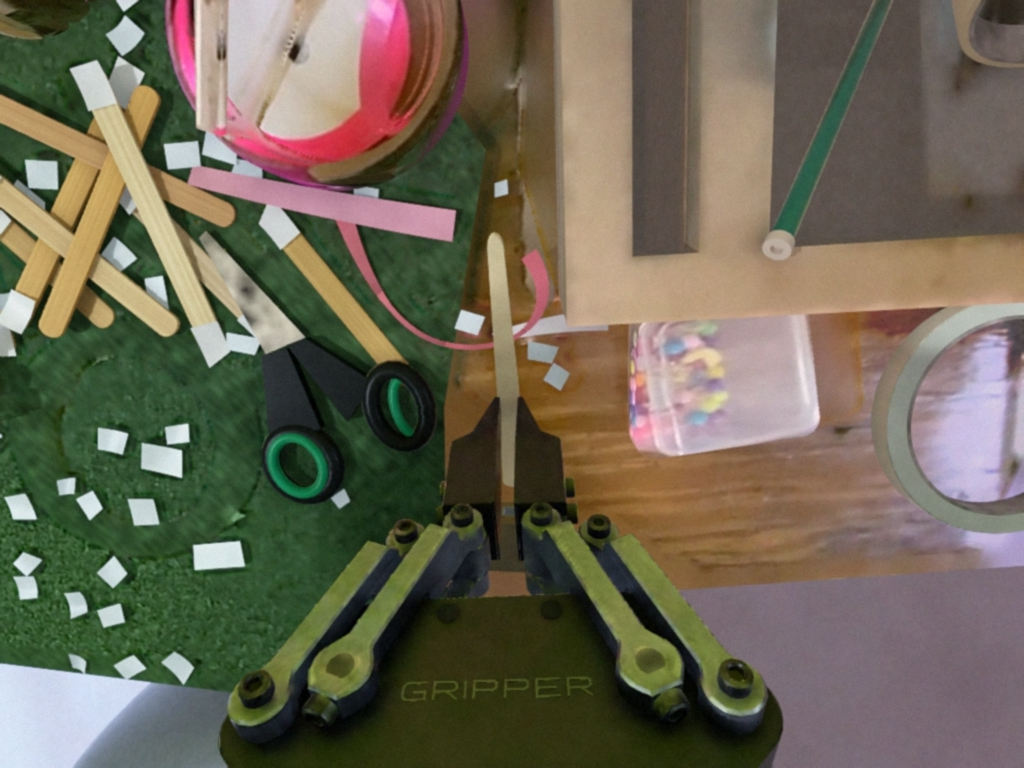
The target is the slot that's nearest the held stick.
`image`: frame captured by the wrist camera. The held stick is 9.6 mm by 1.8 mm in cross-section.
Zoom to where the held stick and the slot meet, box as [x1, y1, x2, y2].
[450, 390, 610, 550]
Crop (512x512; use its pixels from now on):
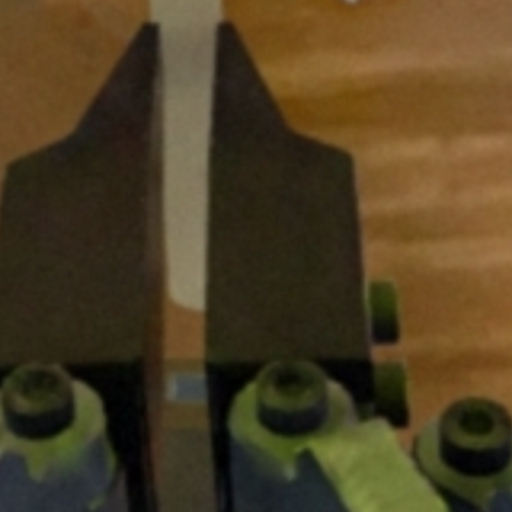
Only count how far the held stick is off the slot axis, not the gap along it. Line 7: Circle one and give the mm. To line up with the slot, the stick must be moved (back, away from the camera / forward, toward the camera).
Forward, toward the camera, 2 mm
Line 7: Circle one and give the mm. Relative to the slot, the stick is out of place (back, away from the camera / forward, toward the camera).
Back, away from the camera, 2 mm
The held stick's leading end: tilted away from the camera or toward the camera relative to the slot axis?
away
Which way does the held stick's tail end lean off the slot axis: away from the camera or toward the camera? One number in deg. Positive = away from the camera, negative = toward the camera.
-5
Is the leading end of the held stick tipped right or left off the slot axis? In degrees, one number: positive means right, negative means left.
0
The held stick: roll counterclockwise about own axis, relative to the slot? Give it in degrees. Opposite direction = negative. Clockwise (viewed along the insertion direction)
6
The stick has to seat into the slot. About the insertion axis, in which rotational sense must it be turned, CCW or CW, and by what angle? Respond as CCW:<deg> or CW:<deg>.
CW:6
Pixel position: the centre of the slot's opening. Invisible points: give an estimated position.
(219, 388)
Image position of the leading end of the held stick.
(211, 305)
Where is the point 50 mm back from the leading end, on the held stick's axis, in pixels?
(187, 20)
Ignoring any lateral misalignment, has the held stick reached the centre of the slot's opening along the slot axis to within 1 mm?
no
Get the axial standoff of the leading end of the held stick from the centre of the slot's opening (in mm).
14 mm
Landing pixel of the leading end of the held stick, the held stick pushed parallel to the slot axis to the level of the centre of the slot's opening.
(217, 376)
